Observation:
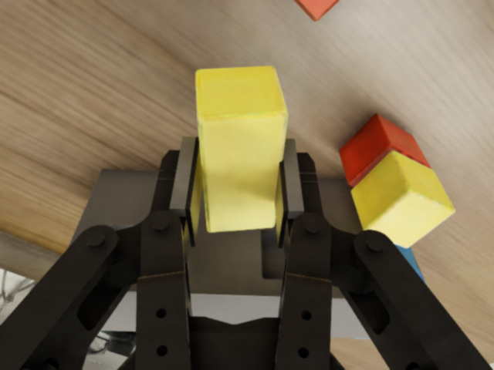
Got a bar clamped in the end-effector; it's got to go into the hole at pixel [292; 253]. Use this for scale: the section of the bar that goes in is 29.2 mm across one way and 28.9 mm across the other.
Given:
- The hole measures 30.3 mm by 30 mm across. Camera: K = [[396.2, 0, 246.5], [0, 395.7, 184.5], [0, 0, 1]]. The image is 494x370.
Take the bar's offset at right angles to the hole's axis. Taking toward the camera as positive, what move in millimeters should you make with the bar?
1.0 mm
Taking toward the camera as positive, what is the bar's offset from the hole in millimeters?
-1.0 mm
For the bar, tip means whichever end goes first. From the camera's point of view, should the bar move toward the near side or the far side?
Toward the near side.
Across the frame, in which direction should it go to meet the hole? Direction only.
right
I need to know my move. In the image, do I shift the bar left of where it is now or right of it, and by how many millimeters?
Right of it, 28.0 mm
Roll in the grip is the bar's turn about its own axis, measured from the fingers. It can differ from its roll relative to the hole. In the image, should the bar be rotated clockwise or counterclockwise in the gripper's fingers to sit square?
clockwise
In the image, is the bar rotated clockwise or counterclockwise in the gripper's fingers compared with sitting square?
counterclockwise
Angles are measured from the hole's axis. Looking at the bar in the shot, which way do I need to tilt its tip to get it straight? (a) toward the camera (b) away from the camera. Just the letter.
a
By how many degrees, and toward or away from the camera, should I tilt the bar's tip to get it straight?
6 degrees, toward the camera.
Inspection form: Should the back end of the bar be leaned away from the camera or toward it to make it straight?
The back end should be leaned 6° away from the camera.
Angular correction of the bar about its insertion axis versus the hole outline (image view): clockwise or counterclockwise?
clockwise
